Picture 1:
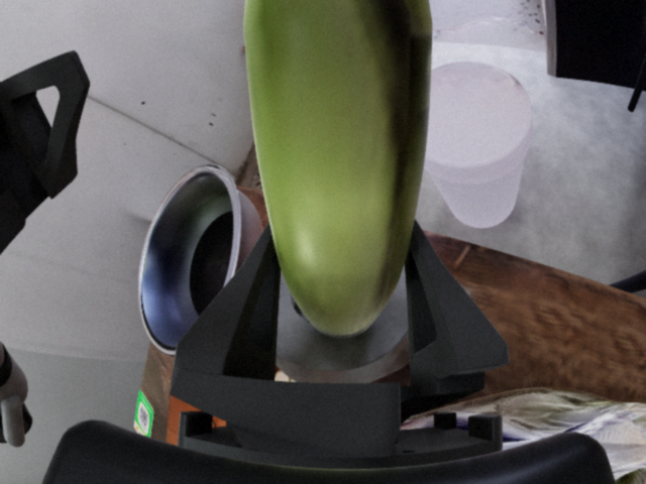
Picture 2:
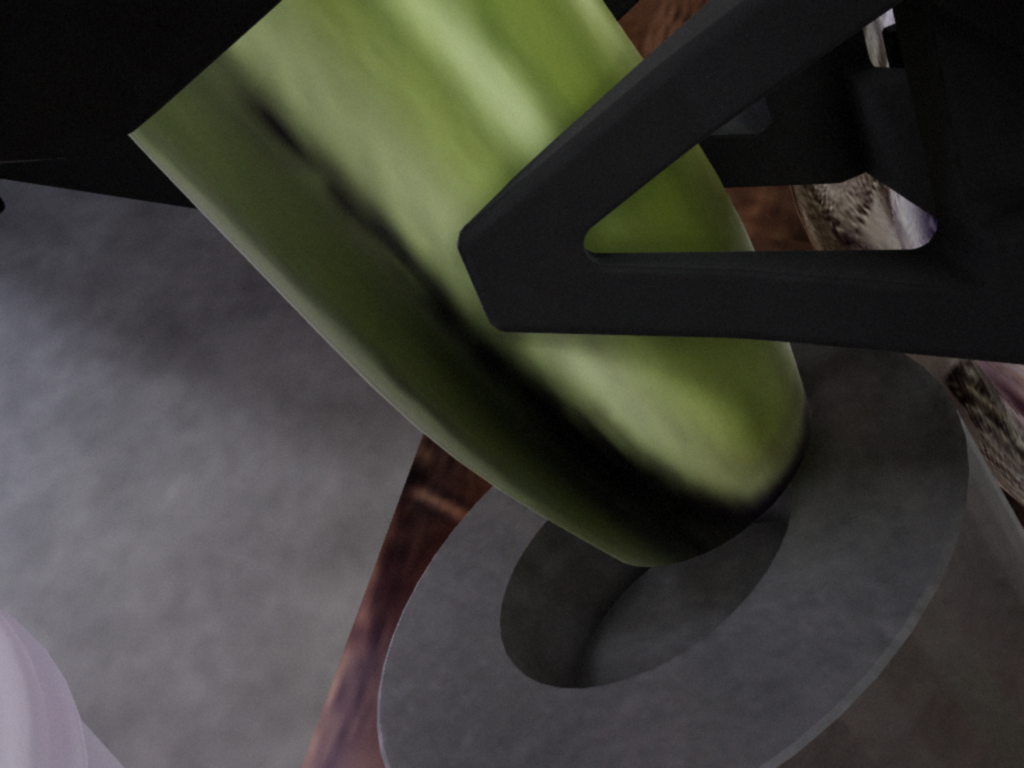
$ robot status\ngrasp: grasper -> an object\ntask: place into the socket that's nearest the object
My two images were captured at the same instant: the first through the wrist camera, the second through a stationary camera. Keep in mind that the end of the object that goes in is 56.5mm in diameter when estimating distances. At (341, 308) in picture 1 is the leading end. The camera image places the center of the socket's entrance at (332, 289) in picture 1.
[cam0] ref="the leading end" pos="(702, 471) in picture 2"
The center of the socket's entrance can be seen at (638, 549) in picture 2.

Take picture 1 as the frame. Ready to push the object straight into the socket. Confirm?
Not yet. Swing the object's tail end 3 degrees nearer to the camera, pivoting on its leading end. Shift the object 6 mm to the left and 17 mm further from the camera. Then guide it straight in.
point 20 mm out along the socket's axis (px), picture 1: (332, 270)
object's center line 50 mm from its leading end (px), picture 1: (341, 252)
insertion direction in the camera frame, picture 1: [0.04, 0.69, 0.72]
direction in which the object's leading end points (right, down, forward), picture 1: [0.05, 0.73, 0.68]
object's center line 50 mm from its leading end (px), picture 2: (532, 264)
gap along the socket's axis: 3 mm
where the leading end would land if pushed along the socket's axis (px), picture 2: (709, 481)
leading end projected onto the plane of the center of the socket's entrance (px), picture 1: (341, 310)

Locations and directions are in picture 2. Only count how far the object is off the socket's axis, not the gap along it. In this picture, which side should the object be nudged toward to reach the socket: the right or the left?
It should be nudged toward the left.

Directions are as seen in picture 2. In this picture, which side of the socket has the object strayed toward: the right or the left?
It has strayed toward the right.
